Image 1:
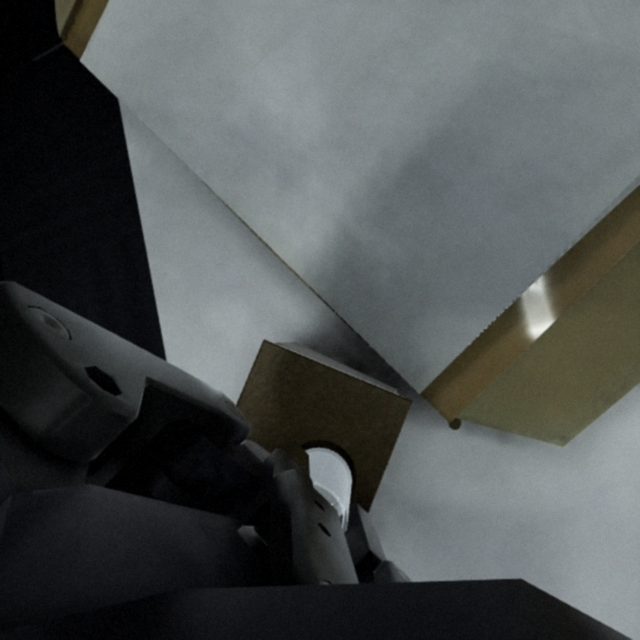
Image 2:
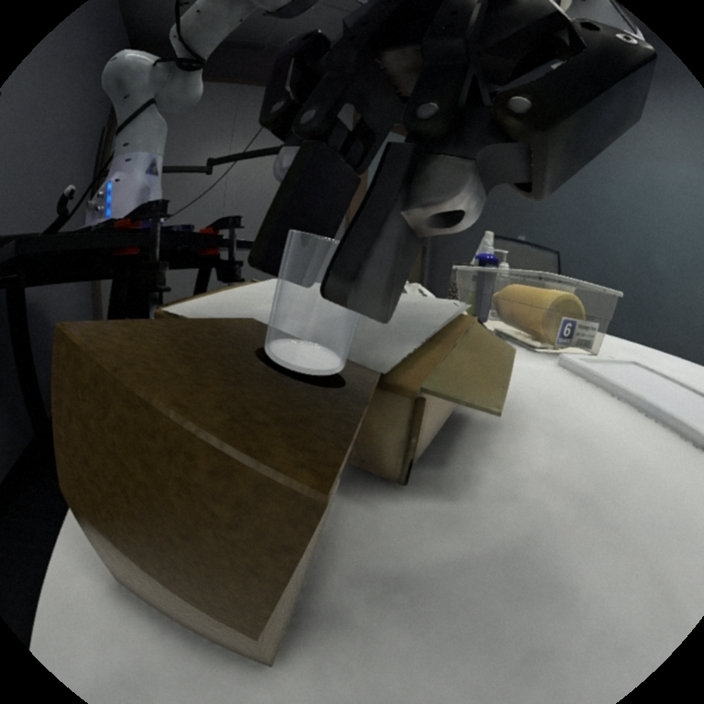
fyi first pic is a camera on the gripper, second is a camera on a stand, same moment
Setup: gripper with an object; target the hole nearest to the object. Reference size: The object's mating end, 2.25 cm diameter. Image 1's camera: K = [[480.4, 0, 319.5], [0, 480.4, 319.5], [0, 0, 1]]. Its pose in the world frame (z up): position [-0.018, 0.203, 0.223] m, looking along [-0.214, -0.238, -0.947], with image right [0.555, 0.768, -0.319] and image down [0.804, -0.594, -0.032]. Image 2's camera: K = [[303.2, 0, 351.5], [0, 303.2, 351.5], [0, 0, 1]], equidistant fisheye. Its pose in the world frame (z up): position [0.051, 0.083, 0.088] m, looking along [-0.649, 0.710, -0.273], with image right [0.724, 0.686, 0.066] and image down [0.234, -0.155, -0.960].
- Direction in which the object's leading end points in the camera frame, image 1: [0.12, -0.05, 0.99]
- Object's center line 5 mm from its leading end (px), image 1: [318, 483]
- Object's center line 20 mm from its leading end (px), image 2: [323, 284]
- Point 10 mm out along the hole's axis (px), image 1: [319, 484]
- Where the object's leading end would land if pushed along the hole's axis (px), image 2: [301, 365]
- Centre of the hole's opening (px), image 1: [319, 477]

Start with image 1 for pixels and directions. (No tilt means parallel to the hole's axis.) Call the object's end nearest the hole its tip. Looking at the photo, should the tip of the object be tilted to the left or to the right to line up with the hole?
To the left.
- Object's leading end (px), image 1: [320, 478]

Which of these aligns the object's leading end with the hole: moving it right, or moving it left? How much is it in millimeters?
0.1 mm left

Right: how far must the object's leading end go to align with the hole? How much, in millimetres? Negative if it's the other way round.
-0.1
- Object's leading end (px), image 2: [304, 357]
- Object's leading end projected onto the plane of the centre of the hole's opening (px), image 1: [320, 476]

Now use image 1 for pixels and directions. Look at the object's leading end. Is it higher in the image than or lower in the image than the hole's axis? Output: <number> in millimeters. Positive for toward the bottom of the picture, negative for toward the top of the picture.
-0.3
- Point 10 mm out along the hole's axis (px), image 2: [314, 331]
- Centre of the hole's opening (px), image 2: [300, 366]
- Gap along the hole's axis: 2.5 mm

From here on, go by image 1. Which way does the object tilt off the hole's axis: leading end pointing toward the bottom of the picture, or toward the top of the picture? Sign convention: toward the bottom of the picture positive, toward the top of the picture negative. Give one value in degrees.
-7.4

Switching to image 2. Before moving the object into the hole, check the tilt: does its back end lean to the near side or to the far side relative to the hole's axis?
Near side

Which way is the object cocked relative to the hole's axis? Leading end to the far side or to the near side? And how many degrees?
8.4 deg to the far side

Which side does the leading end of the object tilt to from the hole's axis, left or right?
Right
